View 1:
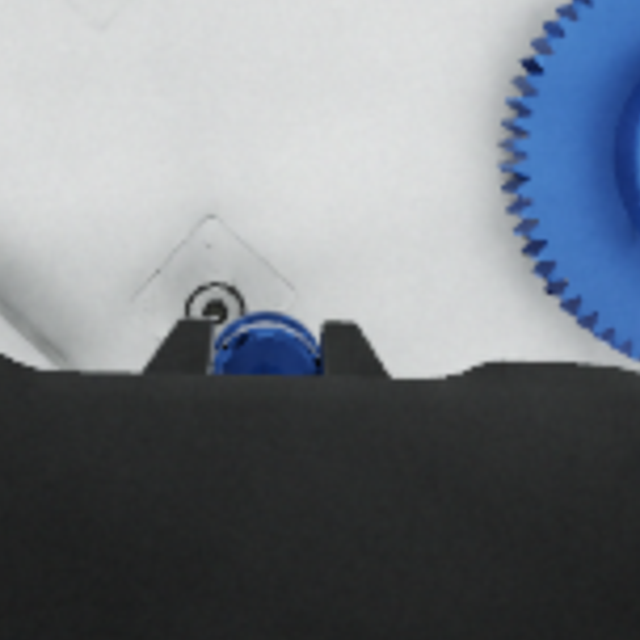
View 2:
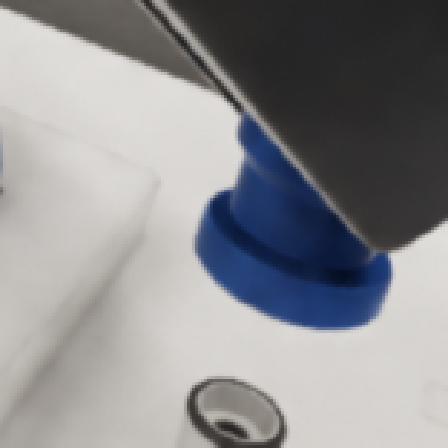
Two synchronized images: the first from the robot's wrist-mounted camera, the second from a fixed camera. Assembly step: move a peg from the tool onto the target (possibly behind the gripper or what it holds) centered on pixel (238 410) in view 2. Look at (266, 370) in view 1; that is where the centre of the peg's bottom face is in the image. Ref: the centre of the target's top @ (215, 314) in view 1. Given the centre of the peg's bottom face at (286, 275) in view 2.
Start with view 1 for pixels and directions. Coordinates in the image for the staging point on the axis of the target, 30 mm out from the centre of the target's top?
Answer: (220, 347)

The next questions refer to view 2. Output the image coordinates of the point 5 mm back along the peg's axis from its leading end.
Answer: (307, 211)

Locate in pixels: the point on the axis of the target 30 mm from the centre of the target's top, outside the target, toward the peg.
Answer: (354, 67)

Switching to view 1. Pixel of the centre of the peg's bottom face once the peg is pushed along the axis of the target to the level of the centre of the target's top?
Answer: (259, 350)

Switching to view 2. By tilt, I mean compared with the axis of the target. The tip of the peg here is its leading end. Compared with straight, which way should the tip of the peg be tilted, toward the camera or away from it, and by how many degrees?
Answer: Away from the camera, 3°

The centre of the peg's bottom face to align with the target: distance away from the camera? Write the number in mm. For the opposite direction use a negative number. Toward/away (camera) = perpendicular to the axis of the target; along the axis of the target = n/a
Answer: 7.5

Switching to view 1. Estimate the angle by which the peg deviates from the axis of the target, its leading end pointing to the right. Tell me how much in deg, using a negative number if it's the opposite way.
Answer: 3
